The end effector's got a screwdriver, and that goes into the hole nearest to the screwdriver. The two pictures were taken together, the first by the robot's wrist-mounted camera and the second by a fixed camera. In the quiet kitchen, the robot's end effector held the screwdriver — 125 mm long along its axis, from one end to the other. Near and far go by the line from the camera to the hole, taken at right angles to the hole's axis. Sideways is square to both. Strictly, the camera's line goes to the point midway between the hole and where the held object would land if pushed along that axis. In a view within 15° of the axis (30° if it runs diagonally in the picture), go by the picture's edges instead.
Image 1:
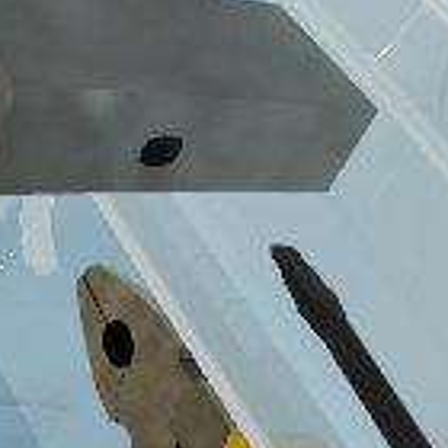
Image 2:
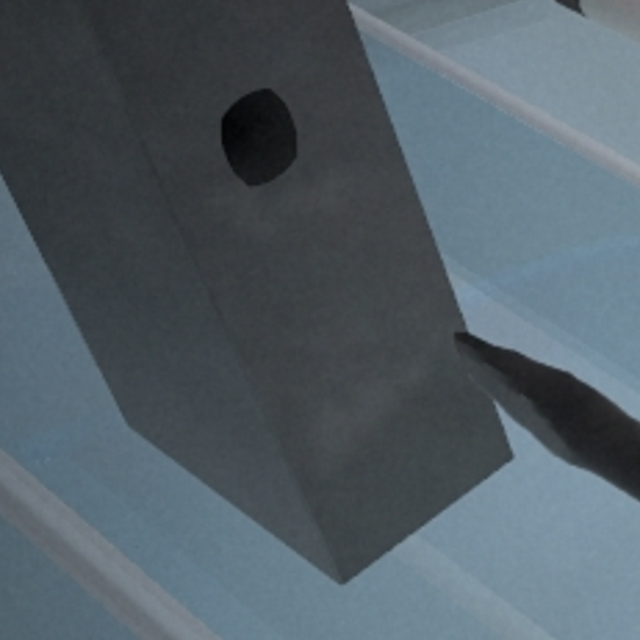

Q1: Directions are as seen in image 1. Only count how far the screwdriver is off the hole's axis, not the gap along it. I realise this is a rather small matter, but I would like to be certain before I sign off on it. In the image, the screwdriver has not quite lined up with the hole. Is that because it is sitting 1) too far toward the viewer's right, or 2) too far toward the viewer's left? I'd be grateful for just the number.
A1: 1

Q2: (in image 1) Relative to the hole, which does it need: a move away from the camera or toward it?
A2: toward

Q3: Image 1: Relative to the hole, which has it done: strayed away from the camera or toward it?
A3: away

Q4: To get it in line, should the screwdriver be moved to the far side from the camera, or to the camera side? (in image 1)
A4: To the camera side, 8 mm.

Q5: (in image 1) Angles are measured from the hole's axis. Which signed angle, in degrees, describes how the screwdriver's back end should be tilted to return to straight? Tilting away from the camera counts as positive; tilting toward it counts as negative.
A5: +3°

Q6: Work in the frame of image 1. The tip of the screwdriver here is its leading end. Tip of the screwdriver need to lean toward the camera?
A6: Yes

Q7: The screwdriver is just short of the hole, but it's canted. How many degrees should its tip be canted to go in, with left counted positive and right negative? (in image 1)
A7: +4°
